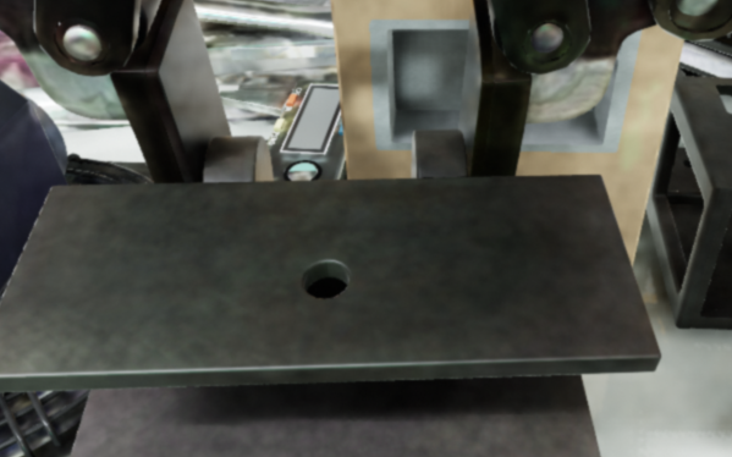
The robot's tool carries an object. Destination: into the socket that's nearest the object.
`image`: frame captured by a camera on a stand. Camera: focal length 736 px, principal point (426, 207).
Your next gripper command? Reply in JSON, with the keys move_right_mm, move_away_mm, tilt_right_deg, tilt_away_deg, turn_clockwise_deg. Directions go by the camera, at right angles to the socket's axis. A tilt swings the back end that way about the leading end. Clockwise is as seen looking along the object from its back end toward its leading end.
{"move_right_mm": 28.8, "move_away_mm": -5.5, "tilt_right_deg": -5, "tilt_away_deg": -4, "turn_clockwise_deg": -1}
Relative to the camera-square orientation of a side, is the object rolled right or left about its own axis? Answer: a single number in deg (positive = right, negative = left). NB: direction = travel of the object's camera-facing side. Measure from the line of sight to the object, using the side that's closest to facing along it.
-6
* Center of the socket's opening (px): (500, 89)
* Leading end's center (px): (342, 155)
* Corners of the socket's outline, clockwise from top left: (385, 27), (624, 29), (604, 145), (390, 142)
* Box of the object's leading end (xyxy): [224, 129, 455, 178]
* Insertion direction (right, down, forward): [0.03, -0.63, 0.78]
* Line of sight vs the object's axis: 39°
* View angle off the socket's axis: 30°
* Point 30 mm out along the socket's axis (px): (508, 181)
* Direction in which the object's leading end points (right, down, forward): [-0.05, -0.68, 0.73]
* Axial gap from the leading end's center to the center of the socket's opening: 18 mm
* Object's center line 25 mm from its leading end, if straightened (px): (321, 248)
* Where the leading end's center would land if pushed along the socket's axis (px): (353, 103)
